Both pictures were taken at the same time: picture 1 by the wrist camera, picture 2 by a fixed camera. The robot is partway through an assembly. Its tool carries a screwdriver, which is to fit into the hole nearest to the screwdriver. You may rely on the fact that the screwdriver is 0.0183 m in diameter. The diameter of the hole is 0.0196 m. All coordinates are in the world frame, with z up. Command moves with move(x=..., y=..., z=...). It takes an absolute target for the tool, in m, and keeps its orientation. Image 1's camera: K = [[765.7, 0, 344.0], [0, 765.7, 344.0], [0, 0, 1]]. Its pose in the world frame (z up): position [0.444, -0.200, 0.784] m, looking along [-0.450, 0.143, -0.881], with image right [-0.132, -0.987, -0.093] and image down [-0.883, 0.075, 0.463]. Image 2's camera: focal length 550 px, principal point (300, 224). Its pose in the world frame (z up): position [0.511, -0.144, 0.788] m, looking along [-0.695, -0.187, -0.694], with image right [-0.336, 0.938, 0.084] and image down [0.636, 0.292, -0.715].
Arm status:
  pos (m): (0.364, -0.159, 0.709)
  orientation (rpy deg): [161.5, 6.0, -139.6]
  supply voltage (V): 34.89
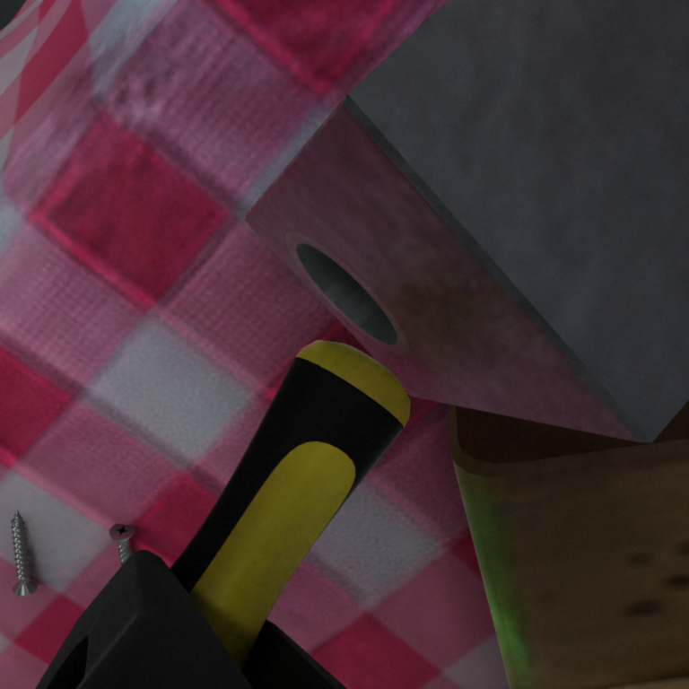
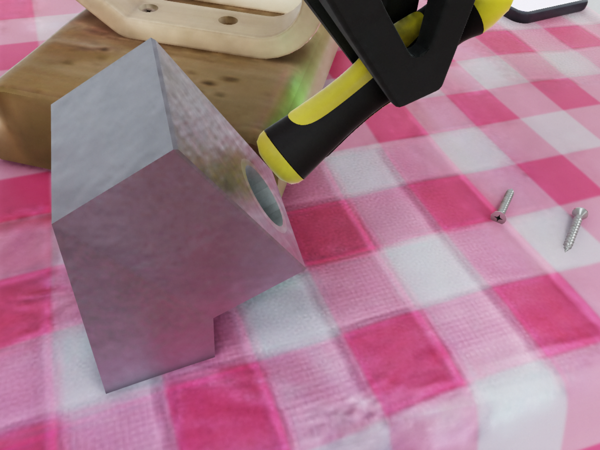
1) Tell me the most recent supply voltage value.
34.89 V
